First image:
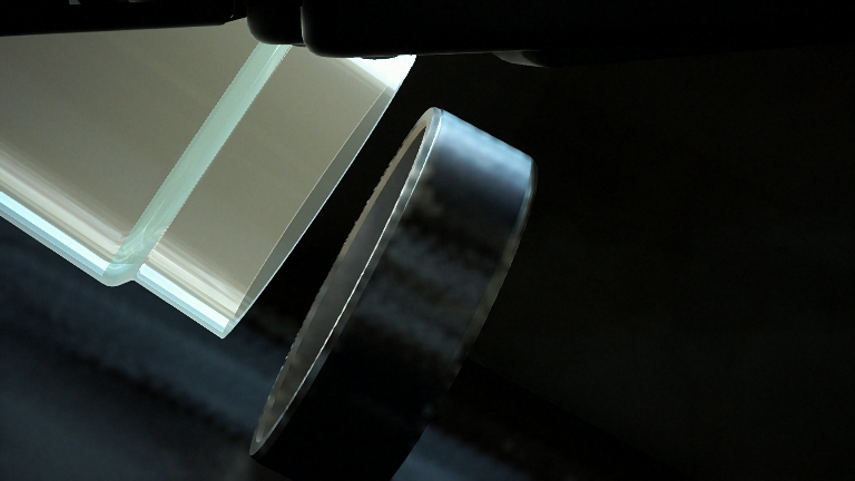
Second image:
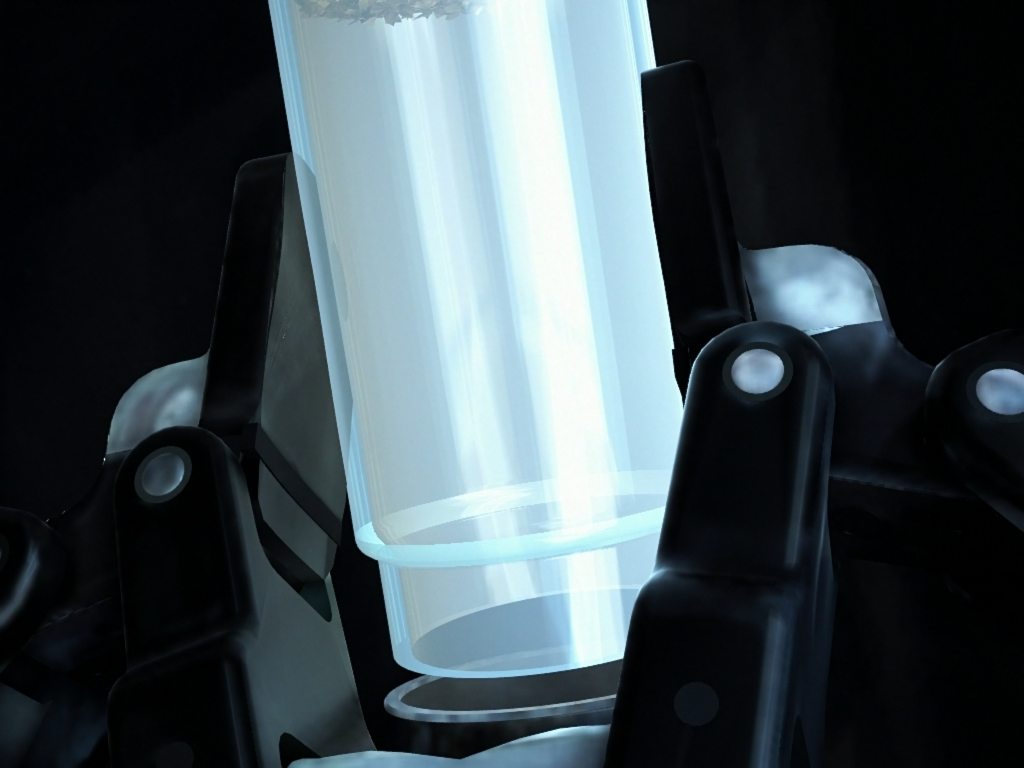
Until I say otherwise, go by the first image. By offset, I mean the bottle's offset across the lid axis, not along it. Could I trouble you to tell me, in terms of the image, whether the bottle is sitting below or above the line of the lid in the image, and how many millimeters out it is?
Above, 7.2 mm
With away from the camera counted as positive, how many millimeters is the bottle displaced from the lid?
0.6 mm
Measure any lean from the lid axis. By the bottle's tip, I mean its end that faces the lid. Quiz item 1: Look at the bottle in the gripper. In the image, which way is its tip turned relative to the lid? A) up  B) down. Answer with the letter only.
B
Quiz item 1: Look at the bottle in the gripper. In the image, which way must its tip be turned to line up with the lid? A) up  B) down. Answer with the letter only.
A
